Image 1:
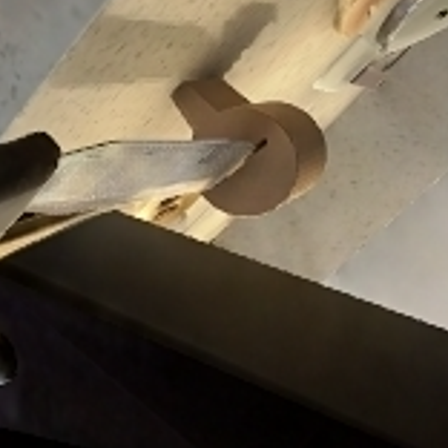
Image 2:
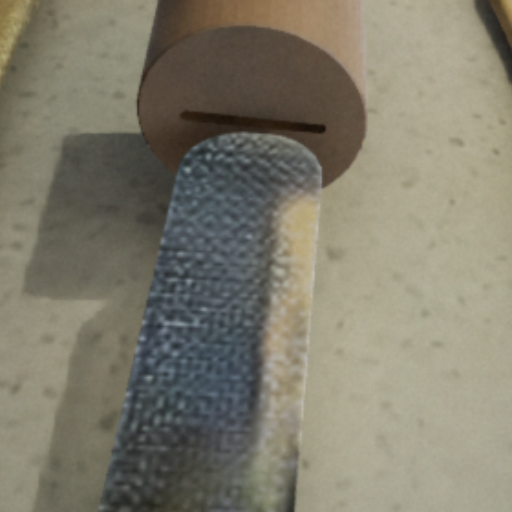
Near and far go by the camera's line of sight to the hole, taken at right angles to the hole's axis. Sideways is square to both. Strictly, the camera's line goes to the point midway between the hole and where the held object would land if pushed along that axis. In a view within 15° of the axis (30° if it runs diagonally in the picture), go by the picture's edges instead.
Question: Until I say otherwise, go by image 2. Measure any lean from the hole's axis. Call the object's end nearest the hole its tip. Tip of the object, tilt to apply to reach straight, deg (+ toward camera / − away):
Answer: -3°

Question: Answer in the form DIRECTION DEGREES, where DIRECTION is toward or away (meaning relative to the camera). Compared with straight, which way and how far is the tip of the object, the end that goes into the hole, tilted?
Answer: toward 3

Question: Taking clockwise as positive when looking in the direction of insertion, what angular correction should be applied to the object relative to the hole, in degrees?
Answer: 6°

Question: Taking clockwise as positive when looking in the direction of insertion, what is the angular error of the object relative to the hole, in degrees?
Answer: -6°
